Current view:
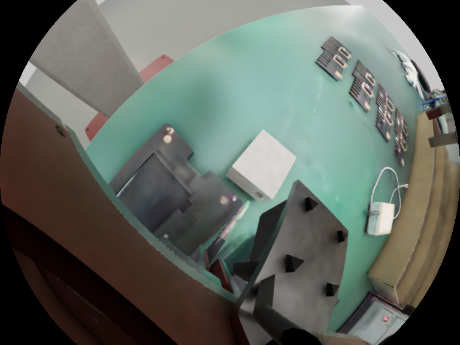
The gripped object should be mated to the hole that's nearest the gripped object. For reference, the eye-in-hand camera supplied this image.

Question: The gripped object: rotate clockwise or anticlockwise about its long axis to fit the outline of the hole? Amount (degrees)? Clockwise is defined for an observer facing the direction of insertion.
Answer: Unclear from this view: somewhere between 35° clockwise and 13° anticlockwise. I'd look again from closer, or from another side.
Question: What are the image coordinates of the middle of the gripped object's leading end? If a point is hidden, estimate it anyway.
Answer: (247, 202)
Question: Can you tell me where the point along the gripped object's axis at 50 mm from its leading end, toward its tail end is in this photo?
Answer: (212, 251)
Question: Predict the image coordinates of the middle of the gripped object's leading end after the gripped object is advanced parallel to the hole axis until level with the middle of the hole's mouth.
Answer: (255, 191)
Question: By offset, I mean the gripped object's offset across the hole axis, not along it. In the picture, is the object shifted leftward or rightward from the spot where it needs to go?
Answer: It's shifted leftward.
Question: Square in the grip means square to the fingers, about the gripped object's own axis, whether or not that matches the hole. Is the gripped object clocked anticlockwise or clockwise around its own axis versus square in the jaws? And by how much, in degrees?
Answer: Unclear from this view: probably between 6° clockwise and 42° anticlockwise. A closer look or another angle would help.
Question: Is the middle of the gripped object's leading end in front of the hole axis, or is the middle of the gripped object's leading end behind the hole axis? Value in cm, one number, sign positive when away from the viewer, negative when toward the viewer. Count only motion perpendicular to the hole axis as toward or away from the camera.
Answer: -0.3
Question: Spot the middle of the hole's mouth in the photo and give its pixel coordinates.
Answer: (258, 195)
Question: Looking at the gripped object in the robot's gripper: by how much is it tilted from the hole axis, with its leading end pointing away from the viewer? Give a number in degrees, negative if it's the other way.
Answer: 1
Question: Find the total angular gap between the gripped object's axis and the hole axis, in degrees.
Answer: 1°
